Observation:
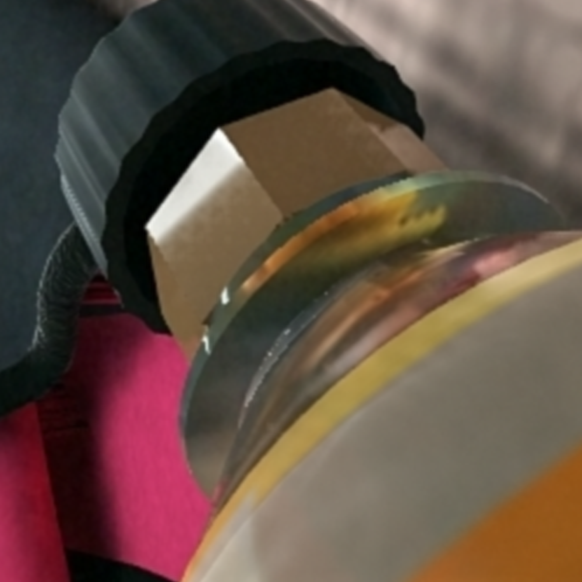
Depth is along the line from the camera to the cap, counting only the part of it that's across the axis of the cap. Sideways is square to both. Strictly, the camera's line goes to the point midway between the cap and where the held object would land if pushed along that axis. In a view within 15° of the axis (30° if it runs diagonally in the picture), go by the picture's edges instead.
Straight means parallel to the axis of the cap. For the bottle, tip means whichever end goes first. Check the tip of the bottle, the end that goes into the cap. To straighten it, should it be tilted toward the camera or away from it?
Away from it
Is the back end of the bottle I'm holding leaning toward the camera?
No.
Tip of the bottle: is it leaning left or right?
Right.
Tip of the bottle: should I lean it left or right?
Left.
